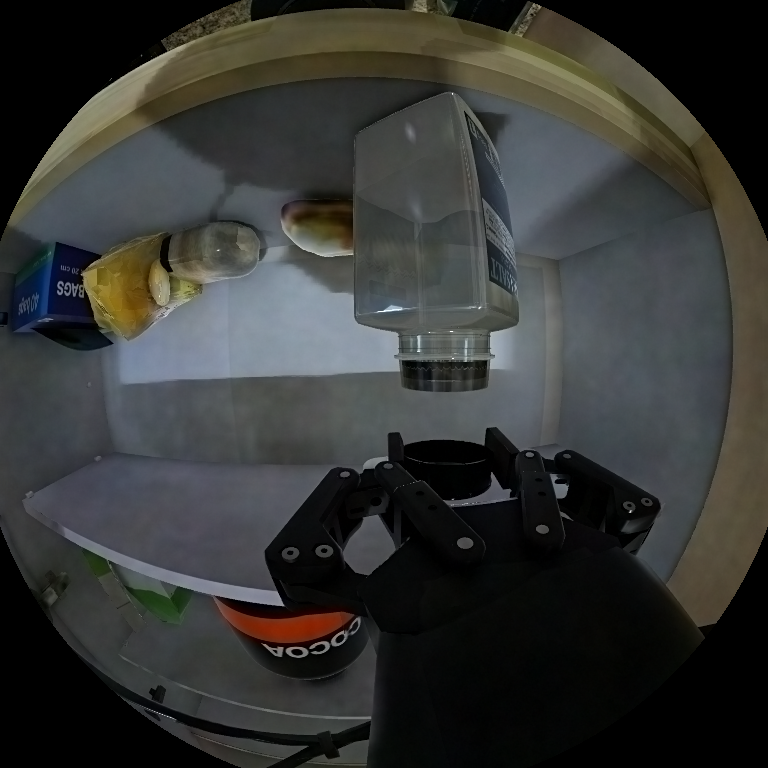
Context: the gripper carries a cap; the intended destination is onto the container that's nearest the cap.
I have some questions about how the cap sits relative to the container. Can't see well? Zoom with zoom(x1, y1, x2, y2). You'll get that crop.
zoom(350, 310, 530, 490)
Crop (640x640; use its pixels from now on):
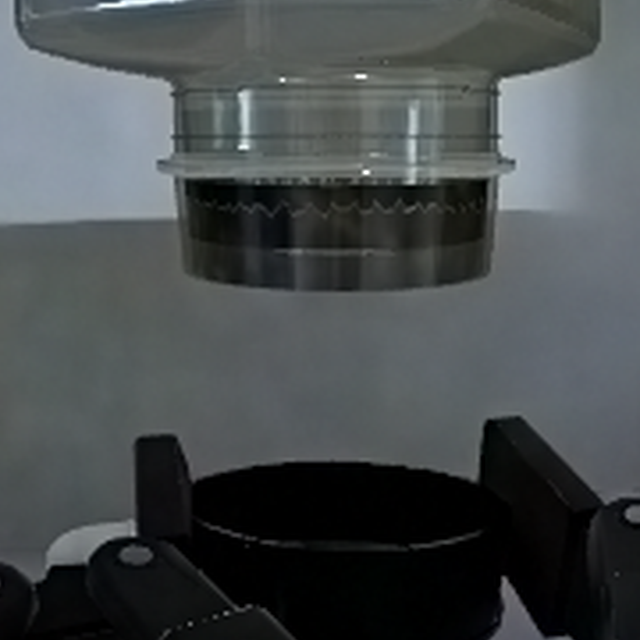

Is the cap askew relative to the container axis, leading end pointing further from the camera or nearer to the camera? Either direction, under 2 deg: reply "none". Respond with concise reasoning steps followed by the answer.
Leading end at (343, 498)
10 mm back along its center line: (340, 557)
If it were straight, that would be at (340, 555)
The difference has a component of 2.4 px nearer to the camera
At about 2.49 px/mm, that's 2.4 / 2.49 = 1.0 mm
Its tail end leans asin(1.0 / 10) = 6° that way, so its leading end points further from the camera
Answer: Further

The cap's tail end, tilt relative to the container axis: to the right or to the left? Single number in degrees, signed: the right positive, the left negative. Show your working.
Leading end at (343, 498)
10 mm back along its center line: (340, 557)
If it were straight, that would be at (340, 555)
The difference has a component of 0.4 px to the left
At about 6.1 px/mm, that's 0.4 / 6.1 = 0.1 mm
Its tail end leans asin(0.1 / 10) = 1° that way, so its leading end points to the right
Answer: -1
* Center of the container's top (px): (336, 267)
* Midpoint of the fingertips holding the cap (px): (330, 474)
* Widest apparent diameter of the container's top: 309 px
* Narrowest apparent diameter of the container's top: 43 px
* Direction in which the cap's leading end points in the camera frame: [0.00, -1.00, -0.04]
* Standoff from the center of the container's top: 36.7 mm
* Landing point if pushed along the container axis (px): (349, 272)
